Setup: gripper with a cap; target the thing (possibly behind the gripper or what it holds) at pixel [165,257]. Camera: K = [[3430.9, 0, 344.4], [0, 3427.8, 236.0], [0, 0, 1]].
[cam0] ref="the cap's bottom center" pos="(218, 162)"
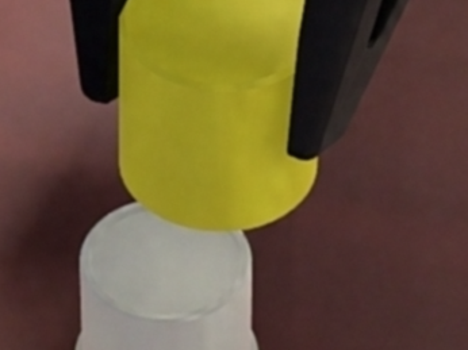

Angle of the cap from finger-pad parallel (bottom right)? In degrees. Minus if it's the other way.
0
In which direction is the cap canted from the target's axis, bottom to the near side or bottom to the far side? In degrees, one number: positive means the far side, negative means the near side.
-1
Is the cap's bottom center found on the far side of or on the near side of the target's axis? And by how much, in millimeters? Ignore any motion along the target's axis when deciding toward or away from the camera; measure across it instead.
0 mm
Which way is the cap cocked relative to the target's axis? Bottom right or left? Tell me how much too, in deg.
1 deg left
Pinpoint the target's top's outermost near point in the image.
(165, 321)
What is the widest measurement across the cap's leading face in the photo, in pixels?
197
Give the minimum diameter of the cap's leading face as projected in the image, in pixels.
137
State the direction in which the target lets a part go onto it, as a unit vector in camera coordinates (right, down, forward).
[-0.03, 0.69, 0.72]
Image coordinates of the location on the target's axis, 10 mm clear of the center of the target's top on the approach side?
(165, 204)
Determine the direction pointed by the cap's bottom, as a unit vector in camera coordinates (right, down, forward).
[-0.05, 0.70, 0.71]
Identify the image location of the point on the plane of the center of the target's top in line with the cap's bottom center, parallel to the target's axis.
(217, 256)
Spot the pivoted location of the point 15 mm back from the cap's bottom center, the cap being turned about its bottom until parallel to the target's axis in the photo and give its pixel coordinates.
(219, 77)
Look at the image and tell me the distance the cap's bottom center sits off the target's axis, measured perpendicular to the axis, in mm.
7
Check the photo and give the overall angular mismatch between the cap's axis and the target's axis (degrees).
1
